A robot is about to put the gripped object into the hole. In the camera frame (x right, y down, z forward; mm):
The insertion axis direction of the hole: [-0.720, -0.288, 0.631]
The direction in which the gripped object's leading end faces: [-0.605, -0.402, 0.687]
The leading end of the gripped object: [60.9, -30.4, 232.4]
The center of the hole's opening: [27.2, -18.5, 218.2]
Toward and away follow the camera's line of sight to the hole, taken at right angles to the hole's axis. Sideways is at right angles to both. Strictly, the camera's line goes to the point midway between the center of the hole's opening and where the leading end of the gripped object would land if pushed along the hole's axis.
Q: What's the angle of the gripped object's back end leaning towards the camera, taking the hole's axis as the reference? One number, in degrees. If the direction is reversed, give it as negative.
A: 6
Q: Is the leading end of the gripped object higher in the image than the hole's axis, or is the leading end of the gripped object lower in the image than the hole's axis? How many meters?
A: higher, 0.0176 m
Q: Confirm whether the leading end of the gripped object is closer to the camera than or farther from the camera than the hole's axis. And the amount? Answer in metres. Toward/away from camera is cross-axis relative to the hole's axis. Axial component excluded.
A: farther, 0.0320 m
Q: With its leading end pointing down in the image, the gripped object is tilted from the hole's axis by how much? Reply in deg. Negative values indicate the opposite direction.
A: -7
